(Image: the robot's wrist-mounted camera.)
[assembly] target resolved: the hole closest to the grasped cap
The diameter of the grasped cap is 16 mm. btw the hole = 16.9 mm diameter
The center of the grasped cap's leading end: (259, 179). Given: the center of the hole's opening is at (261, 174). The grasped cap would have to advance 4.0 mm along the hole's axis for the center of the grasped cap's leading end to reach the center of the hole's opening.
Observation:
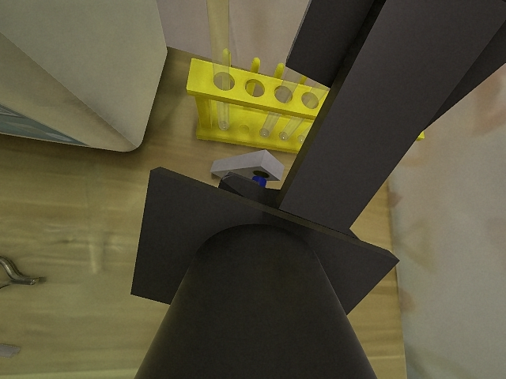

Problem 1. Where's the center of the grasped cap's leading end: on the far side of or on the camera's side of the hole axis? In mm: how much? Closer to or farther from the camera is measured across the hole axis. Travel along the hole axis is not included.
Hard to tell from this view: probably between 1.0 mm to the far side and 14.0 mm to the far side. I'd look again from closer, or from another side.
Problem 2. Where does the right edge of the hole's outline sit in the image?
(269, 176)
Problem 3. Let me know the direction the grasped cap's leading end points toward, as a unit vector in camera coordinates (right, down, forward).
[0.27, -0.92, 0.28]
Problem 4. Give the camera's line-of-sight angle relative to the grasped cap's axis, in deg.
69
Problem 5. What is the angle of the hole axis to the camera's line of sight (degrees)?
70
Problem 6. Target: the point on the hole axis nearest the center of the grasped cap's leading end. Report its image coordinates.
(260, 177)
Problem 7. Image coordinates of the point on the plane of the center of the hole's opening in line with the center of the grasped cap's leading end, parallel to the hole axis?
(260, 175)
